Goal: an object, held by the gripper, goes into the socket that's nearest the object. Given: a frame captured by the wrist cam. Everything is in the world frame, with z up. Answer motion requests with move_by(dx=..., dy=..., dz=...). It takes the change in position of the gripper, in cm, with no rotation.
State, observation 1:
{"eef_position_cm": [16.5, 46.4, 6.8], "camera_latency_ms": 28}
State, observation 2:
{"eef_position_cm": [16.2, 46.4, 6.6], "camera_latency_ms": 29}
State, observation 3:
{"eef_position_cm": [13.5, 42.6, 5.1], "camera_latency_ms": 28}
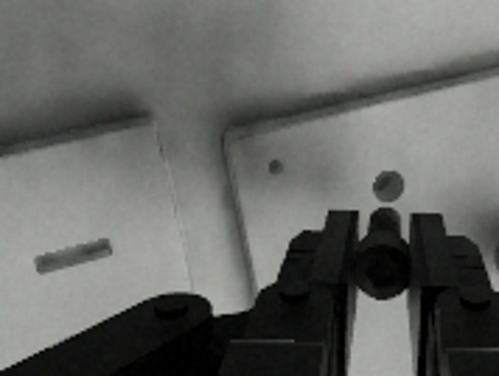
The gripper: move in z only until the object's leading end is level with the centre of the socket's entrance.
move_by(dx=0.0, dy=0.0, dz=-1.3)

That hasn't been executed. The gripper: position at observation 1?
[16.5, 46.4, 6.8]

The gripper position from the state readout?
[13.5, 42.6, 5.1]

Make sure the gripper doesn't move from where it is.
move_by(dx=0.0, dy=0.0, dz=0.0)
